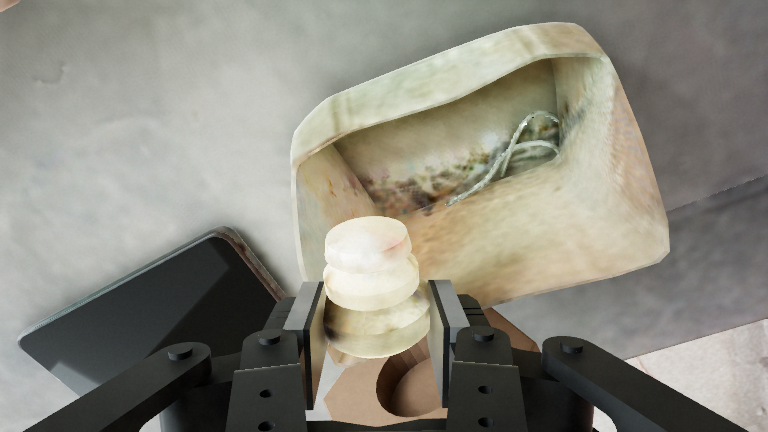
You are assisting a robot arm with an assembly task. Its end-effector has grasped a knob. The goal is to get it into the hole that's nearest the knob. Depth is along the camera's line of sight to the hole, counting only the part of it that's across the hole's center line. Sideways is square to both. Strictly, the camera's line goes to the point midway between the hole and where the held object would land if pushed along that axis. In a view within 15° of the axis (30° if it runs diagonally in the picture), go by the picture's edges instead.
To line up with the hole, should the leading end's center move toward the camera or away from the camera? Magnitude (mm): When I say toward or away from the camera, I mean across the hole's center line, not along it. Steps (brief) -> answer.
Leading end at (378, 329), hole at (421, 372)
Gap along the axis ≈ 44.8 mm
Pushed straight in, it lands at (433, 414)
Its miss has a component of 41.5 px toward the camera
Scale that way ≈ 1.95 px/mm
Offset = 41.5 / 1.95 = 21.3 mm
Final answer: 21.3 mm away
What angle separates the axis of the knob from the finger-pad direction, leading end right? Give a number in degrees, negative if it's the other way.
5
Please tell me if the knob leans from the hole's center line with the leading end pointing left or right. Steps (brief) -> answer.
Leading end at (378, 329)
30 mm back along its center line: (367, 247)
If it were straight, that would be at (333, 259)
The difference has a component of 35.7 px right
At about 3.38 px/mm, that's 35.7 / 3.38 = 10.6 mm
Its rear end leans asin(10.6 / 30) = 21° that way, so its leading end points left
Final answer: Left
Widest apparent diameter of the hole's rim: 103 px
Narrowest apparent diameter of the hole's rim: 72 px
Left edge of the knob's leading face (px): (332, 343)
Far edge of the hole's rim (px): (403, 344)
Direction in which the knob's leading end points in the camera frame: [0.10, 0.90, 0.42]
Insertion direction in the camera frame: [0.44, 0.78, 0.44]
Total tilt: 21 degrees
